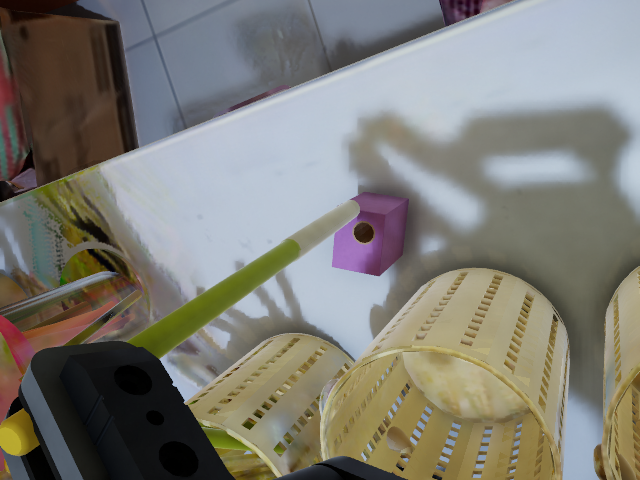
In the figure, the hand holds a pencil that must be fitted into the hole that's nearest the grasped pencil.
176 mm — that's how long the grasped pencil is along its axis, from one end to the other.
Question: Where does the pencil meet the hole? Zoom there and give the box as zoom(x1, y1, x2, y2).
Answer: zoom(280, 130, 430, 280)
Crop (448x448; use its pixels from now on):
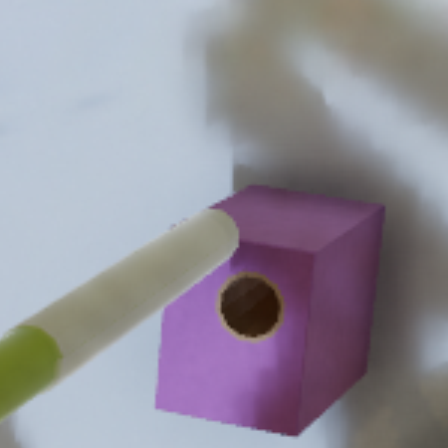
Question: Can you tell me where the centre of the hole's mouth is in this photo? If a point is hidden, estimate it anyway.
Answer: (250, 307)
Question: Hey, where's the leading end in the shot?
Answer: (216, 232)
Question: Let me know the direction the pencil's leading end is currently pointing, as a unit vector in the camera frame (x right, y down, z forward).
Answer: [0.36, -0.26, 0.90]
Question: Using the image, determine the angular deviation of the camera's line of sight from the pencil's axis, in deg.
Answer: 22°
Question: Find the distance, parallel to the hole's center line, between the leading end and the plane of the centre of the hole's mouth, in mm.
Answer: 20.4 mm
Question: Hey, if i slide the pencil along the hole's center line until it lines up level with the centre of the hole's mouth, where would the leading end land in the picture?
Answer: (265, 205)
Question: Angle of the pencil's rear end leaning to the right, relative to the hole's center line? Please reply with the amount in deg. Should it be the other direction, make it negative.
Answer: 2
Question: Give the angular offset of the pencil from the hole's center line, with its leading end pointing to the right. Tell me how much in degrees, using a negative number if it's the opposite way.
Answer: -2
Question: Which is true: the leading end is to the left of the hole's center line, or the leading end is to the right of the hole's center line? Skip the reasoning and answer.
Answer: Right
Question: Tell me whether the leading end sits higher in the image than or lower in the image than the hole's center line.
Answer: Higher
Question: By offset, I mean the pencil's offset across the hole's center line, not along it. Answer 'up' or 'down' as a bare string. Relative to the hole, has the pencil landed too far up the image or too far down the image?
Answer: up
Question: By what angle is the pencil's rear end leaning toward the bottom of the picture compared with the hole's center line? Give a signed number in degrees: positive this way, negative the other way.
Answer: 1
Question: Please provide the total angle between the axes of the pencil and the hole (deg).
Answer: 2°
